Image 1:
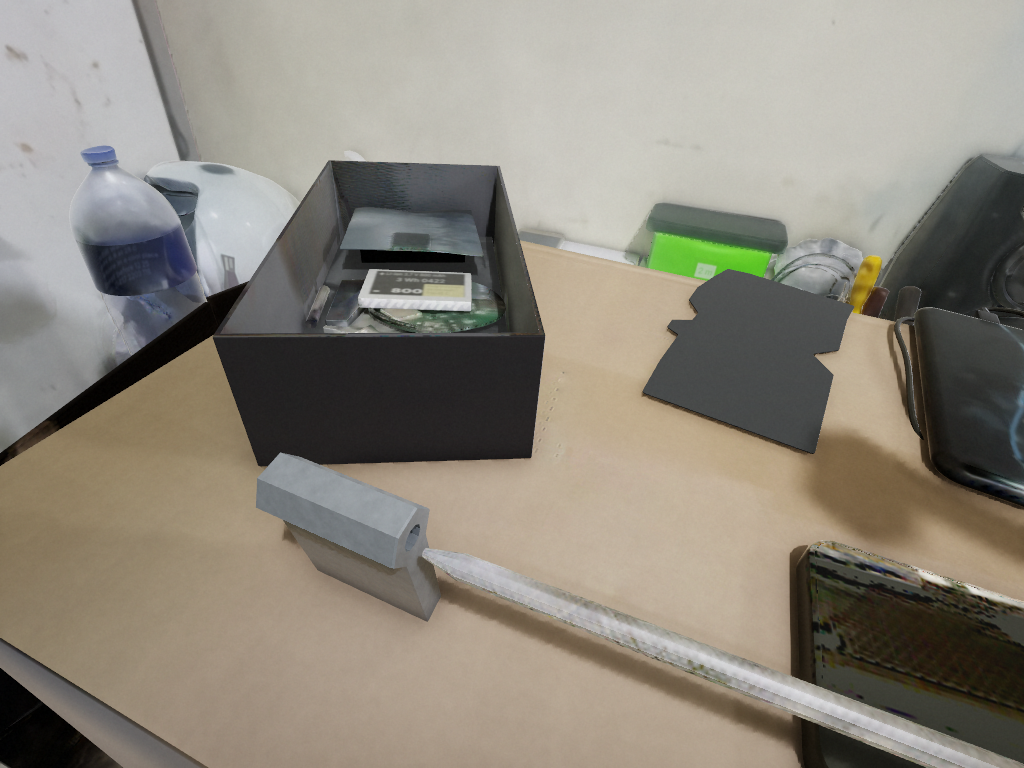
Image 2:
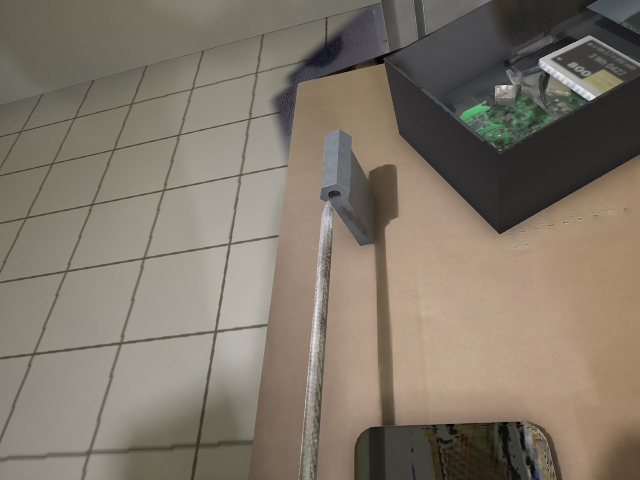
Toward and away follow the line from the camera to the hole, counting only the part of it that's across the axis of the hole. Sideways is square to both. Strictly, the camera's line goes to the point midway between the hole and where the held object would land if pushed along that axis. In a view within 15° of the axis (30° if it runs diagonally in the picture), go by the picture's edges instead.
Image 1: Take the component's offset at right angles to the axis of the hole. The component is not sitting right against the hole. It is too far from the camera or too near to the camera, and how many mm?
Too near to the camera, by 2 mm.
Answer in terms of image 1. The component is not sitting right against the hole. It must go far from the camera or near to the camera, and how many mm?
Far from the camera, by 2 mm.
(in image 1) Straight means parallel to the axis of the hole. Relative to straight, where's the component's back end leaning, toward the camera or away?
It's leaning toward the camera.
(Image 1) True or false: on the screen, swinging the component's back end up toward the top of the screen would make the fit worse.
True
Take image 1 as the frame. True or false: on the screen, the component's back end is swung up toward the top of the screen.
True
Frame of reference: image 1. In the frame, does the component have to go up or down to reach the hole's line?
It has to go up in the frame.
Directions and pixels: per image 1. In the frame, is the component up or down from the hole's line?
It's down from the line in the frame.
